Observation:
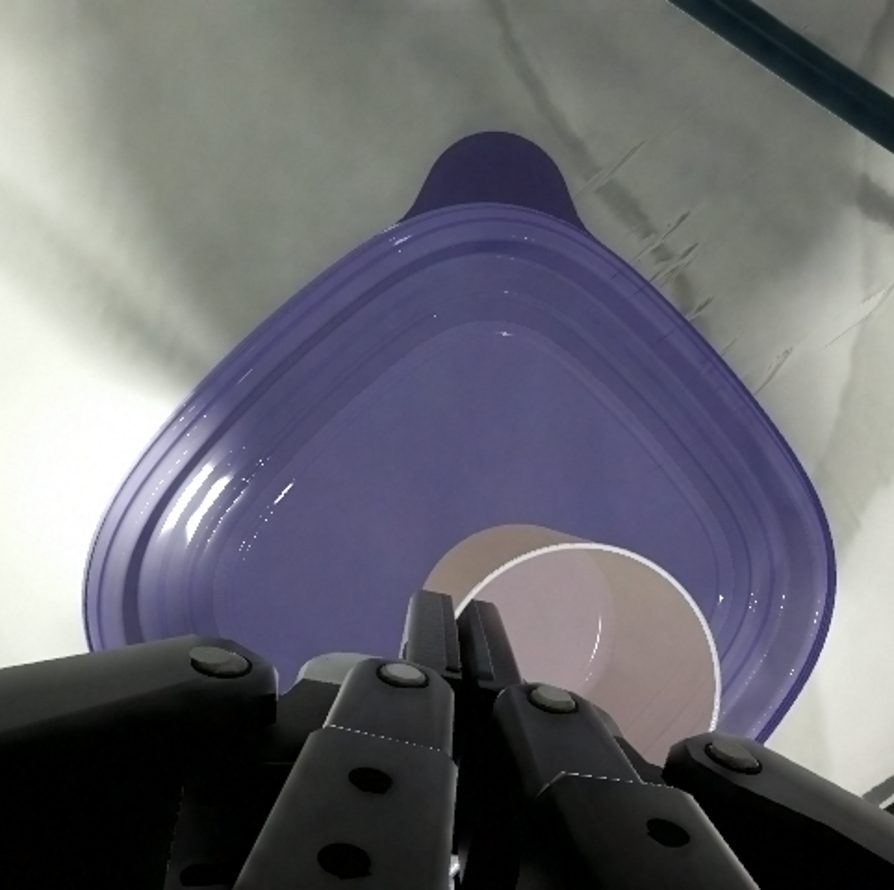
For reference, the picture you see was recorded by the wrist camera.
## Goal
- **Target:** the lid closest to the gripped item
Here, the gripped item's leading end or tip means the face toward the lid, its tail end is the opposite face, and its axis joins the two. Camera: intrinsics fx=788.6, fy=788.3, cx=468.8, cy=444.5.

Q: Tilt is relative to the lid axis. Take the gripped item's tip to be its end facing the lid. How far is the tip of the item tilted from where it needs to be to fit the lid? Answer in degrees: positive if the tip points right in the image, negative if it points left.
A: +2°
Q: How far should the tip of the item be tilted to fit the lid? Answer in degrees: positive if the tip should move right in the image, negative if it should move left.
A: -2°
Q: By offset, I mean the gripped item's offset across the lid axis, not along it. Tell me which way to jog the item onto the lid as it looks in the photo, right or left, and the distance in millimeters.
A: Right, 1.4 millimeters
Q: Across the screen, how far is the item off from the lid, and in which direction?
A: 1.4 mm to the left
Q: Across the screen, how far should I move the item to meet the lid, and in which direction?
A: 1.4 mm to the right
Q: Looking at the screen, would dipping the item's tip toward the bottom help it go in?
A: No
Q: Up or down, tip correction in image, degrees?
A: Up 2°
